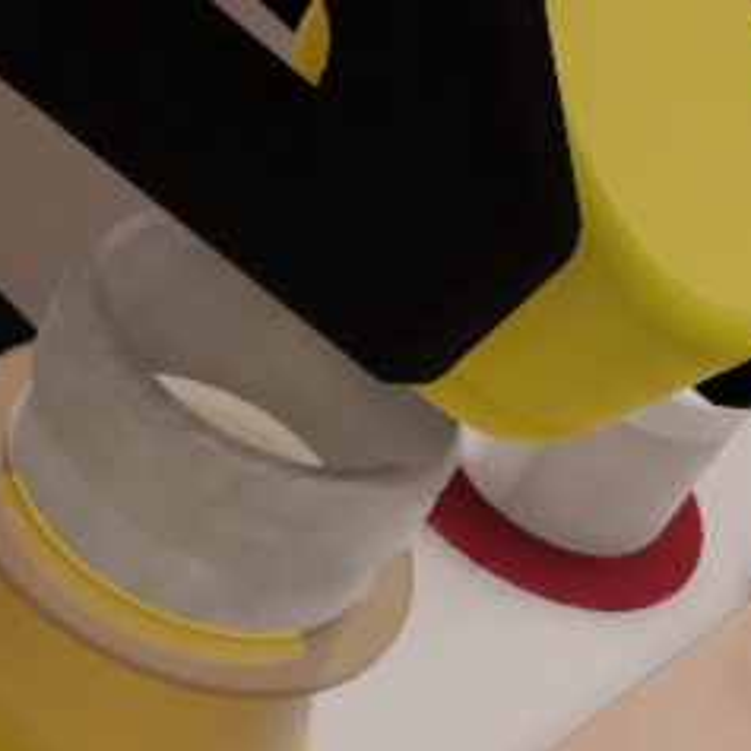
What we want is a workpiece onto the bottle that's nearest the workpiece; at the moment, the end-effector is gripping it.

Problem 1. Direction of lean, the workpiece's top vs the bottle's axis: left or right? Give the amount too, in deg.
26 deg right

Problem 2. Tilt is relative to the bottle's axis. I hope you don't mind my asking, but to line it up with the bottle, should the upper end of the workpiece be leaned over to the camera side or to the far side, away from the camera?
Far side

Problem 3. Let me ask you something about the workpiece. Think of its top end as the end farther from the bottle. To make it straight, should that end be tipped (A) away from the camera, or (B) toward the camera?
A

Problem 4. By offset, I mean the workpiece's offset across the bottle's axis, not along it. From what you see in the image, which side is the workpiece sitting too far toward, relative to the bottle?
The right

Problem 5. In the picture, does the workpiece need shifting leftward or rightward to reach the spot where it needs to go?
It needs shifting leftward.

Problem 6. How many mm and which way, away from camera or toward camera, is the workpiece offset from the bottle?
5.9 mm away from the camera.

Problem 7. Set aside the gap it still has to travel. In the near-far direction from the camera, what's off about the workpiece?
It's too far from the camera.

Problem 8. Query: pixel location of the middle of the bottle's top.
(281, 342)

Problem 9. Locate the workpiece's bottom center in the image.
(467, 210)

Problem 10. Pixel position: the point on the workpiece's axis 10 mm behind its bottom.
(587, 153)

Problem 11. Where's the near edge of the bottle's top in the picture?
(215, 452)

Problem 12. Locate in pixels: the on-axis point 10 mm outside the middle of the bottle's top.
(344, 225)

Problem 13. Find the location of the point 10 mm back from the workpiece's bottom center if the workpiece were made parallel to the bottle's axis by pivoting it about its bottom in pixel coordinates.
(540, 85)

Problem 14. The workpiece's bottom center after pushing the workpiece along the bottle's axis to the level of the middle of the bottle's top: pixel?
(389, 344)

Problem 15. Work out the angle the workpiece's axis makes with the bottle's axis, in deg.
28
